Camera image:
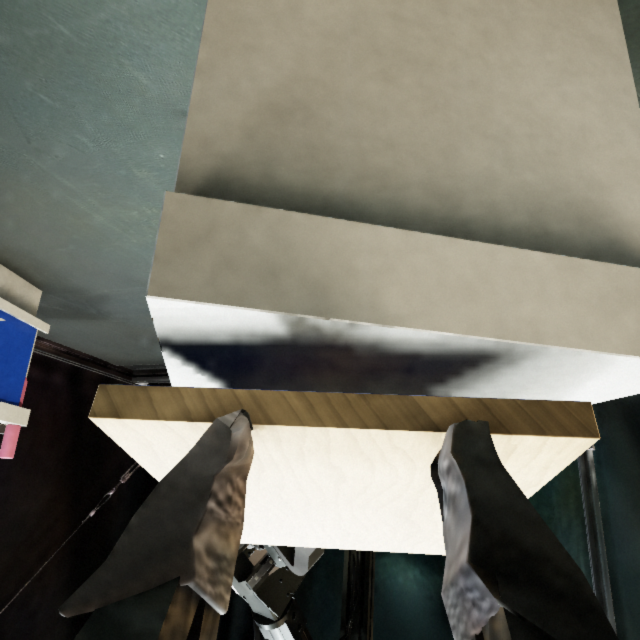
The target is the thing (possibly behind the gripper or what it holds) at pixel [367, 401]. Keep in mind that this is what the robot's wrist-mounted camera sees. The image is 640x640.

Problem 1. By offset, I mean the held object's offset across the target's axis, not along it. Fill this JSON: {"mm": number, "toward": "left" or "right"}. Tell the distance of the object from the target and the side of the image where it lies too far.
{"mm": 7, "toward": "left"}
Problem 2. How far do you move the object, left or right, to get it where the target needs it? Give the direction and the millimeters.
7 mm right
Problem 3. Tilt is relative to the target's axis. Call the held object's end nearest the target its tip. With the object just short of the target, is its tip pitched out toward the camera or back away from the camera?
Back away from the camera
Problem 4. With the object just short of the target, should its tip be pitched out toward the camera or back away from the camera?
Out toward the camera
